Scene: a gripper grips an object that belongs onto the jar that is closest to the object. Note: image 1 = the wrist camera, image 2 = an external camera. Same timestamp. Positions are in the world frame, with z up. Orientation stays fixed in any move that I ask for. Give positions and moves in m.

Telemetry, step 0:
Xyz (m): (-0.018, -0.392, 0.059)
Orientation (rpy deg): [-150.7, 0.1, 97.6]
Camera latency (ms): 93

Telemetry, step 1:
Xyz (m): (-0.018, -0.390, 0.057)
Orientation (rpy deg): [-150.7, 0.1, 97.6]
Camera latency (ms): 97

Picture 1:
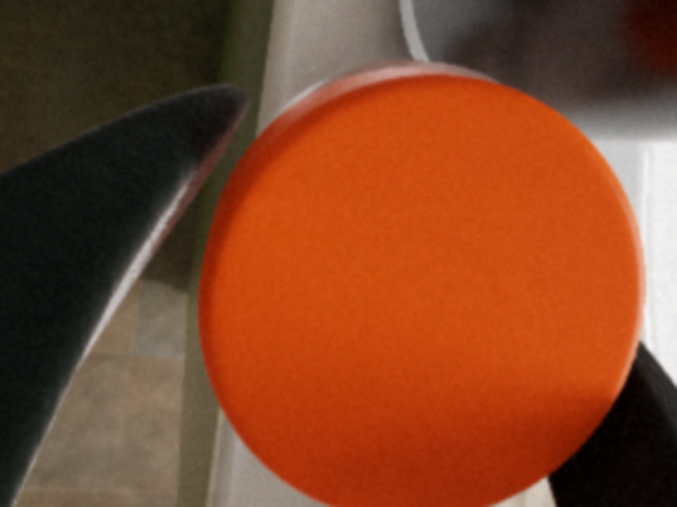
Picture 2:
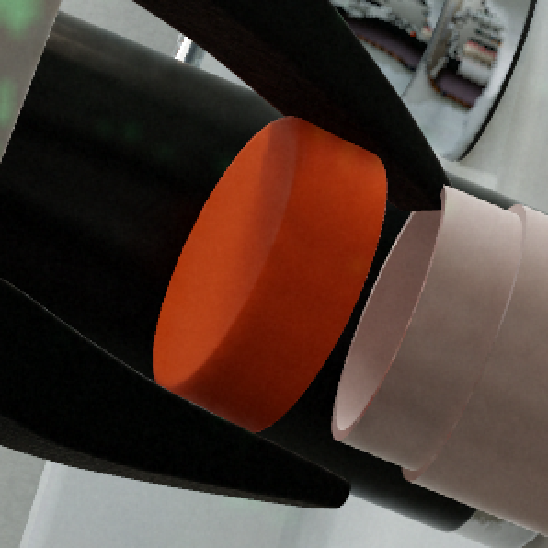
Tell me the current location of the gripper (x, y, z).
(-0.018, -0.390, 0.057)
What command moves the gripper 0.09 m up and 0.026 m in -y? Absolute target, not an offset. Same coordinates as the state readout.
(-0.018, -0.416, 0.147)
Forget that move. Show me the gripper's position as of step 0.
(-0.018, -0.392, 0.059)
